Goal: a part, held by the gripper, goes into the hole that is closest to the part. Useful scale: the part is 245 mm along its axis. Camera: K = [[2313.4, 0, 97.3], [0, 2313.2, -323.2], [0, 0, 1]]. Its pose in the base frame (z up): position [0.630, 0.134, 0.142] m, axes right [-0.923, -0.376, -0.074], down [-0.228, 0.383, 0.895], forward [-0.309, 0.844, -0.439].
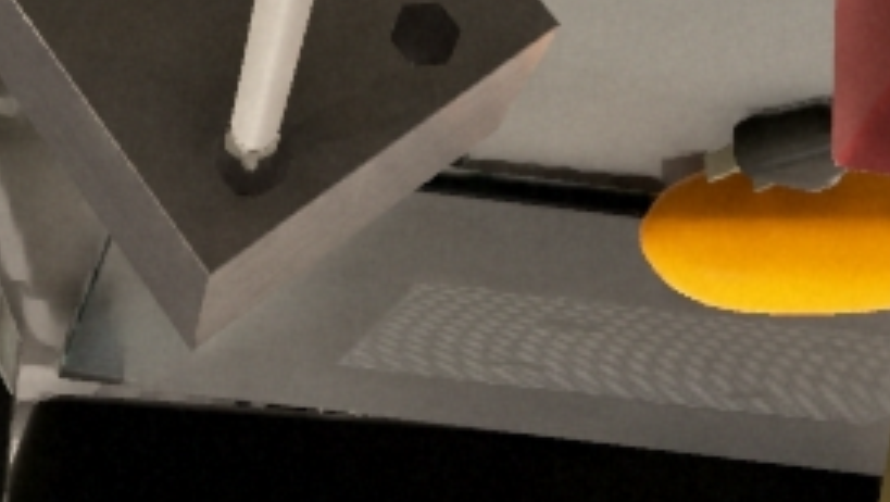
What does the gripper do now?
It's lined up and straight, so guide it straight in.

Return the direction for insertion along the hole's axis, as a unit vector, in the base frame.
[-0.37, 0.93, 0.00]

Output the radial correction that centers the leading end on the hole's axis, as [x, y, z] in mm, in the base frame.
[-0.5, -0.2, -0.1]

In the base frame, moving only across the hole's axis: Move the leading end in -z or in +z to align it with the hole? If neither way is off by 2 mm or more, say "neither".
neither

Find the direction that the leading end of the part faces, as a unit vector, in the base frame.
[-0.38, 0.92, 0.00]

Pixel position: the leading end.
[247, 156]

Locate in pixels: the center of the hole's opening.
[251, 156]

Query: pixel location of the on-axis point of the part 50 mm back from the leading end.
[274, 32]

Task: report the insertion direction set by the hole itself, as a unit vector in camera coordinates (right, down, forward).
[0.00, 0.44, 0.90]

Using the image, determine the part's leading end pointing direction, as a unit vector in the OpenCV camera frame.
[0.00, 0.44, 0.90]

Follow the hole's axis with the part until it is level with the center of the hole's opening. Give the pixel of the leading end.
[247, 157]
